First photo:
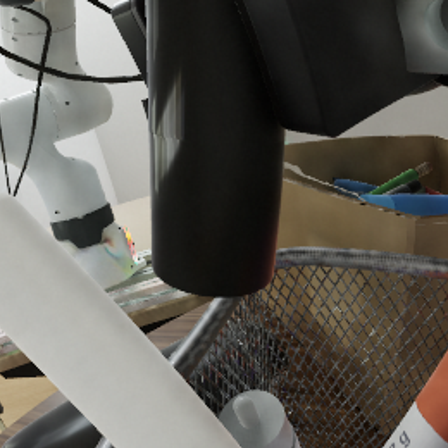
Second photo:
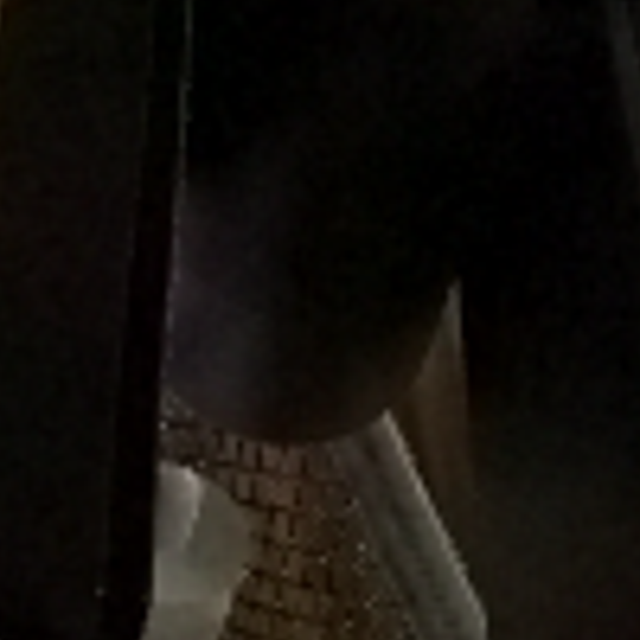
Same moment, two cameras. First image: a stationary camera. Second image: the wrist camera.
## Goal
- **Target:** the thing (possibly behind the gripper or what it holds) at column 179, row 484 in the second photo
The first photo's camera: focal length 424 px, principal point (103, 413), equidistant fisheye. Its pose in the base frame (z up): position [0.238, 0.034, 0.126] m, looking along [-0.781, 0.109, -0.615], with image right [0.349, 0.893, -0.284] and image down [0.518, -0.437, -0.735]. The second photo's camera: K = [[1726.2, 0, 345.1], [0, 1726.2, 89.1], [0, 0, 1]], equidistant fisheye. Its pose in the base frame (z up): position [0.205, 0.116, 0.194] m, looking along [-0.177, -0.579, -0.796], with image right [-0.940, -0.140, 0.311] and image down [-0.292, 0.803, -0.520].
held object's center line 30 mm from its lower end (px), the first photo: (215, 63)
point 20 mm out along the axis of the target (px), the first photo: (231, 306)
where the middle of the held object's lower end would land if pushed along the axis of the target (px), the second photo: (183, 456)
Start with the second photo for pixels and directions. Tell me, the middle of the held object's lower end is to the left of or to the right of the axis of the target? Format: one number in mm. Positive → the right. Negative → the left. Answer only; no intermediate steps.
0.2
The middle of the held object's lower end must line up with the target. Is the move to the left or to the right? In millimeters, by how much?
left, 0.2 mm
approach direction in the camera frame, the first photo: [0.28, 0.74, 0.62]
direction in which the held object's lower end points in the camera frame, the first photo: [0.10, 0.67, 0.74]
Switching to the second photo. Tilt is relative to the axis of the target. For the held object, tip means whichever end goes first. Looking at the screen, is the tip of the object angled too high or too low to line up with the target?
Too high
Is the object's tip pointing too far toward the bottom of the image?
No
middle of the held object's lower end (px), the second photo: (287, 305)
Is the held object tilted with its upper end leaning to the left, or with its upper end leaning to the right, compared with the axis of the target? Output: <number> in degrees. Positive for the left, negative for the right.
12
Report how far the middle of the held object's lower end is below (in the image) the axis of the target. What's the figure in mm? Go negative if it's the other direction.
-2.3
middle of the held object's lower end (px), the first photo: (212, 265)
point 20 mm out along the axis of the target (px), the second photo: (249, 387)
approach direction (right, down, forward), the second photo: [-0.31, 0.52, 0.80]
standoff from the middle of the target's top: 28.1 mm
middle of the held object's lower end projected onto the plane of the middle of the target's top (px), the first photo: (233, 405)
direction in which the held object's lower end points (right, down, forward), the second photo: [-0.10, 0.46, 0.88]
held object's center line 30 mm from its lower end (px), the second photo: (331, 80)
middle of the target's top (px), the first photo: (243, 399)
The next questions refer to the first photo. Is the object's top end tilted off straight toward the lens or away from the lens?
Toward the lens, 6 degrees.
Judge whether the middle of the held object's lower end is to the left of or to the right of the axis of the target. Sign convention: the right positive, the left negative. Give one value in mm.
-1.9
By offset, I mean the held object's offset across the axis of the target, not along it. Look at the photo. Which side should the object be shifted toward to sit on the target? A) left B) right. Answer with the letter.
B
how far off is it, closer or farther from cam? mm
closer, 1.3 mm
